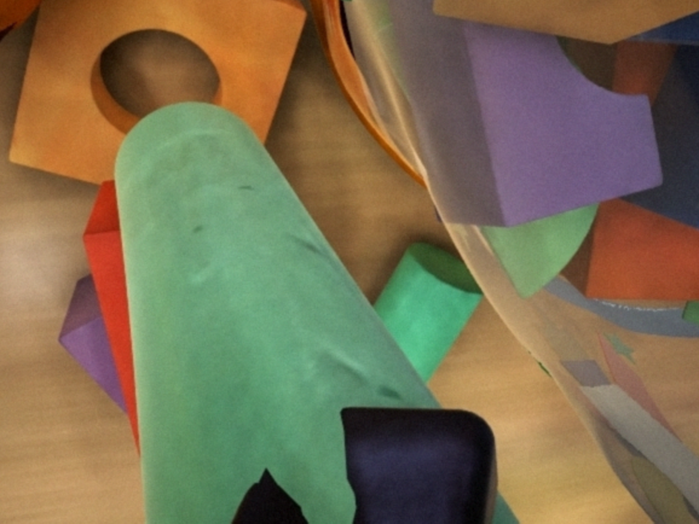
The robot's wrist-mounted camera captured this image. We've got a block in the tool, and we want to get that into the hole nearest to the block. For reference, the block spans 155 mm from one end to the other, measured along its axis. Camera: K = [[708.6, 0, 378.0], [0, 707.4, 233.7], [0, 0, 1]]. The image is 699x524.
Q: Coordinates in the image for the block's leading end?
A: [192, 172]
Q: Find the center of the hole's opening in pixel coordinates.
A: [157, 90]
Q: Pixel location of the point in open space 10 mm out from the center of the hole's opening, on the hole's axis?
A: [155, 99]
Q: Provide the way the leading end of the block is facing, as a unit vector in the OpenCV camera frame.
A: [-0.35, -0.42, 0.84]
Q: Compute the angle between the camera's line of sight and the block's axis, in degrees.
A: 21
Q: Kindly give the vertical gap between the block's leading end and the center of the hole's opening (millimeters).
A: 56.3
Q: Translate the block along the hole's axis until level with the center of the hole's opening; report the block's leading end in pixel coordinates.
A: [195, 104]
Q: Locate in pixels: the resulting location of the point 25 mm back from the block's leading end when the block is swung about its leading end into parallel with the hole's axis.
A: [190, 216]
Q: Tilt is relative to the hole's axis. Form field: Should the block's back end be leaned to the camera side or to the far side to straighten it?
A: The back end should be leaned 4° to the far side.
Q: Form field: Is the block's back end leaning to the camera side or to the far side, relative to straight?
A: The back end leans 4° to the camera side.
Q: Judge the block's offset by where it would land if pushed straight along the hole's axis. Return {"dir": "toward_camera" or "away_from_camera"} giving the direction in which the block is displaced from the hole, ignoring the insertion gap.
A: {"dir": "away_from_camera"}
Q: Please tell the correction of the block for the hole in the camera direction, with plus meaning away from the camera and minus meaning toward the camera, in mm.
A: -2.4 mm
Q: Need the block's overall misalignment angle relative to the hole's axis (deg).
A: 9
